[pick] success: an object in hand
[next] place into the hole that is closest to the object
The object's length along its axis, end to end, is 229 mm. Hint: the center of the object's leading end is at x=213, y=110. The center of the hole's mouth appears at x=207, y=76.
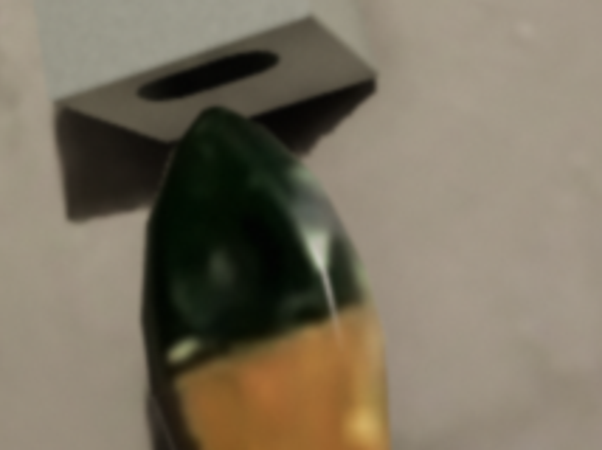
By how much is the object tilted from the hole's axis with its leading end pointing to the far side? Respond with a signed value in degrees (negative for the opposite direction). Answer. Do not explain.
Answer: 1
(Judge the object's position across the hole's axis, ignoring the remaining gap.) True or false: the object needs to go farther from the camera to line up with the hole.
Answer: True
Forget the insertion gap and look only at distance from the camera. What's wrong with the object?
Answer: Too close to the camera.
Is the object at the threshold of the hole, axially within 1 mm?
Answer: no
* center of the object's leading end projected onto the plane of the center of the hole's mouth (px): x=205, y=73
